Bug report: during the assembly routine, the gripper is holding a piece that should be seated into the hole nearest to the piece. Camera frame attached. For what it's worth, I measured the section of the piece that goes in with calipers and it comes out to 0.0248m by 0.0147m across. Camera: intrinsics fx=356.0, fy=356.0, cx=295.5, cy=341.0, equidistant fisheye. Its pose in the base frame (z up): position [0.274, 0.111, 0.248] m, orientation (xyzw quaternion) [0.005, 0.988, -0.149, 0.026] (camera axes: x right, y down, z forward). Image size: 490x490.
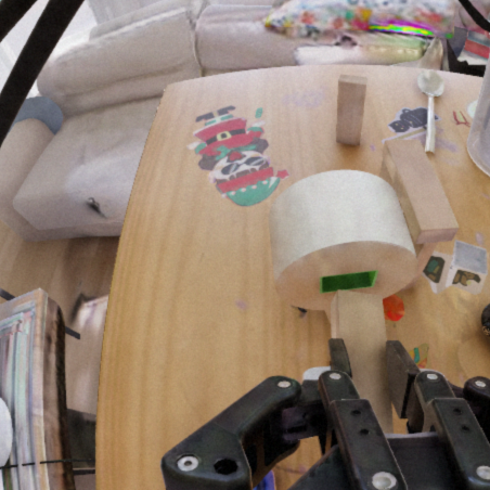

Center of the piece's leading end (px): (355, 299)
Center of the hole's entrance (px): (348, 282)
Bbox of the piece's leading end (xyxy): [330, 288, 382, 308]
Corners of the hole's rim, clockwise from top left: (322, 277), (376, 270), (371, 286), (322, 292)
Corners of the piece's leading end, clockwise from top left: (337, 288), (382, 295), (372, 308), (330, 303)
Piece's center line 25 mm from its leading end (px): (358, 341)
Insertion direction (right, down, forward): [-0.12, -0.95, 0.30]
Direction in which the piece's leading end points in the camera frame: [0.02, -0.90, 0.43]
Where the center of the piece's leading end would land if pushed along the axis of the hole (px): (351, 279)
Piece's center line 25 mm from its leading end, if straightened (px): (364, 343)
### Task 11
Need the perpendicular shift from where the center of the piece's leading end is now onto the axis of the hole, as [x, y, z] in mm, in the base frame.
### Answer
[1.7, 0.2, -3.3]
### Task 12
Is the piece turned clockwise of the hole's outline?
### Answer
Yes.
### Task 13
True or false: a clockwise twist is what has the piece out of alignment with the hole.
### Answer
True
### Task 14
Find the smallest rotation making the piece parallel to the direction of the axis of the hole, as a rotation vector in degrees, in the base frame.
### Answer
[-9, -1, 8]
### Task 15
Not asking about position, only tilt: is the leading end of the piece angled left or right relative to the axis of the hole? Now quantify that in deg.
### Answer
6.0° right
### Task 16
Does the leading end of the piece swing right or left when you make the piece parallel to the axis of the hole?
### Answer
Left
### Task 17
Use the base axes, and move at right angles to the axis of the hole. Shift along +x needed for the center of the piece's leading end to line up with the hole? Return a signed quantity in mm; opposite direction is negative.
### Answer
2
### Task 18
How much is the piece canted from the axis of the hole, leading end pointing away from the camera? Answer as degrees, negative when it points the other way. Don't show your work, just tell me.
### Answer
9.9
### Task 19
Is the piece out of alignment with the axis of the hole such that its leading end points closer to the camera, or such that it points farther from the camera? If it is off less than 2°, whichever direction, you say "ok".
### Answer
Farther
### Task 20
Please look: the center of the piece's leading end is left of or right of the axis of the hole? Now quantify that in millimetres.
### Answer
2 mm right
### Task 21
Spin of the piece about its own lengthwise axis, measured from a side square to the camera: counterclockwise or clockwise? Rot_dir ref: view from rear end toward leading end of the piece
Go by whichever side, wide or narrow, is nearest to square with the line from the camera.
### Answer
Clockwise
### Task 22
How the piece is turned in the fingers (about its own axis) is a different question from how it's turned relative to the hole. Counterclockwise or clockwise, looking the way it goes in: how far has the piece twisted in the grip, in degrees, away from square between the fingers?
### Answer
clockwise, 9.8 degrees
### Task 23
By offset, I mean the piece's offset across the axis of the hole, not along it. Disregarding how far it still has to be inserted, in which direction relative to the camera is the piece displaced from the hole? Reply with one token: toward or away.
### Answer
toward
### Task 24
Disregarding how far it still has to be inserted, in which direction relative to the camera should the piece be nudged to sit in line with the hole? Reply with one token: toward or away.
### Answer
away
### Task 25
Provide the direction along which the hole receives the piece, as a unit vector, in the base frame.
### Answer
[0.12, -0.99, 0.00]
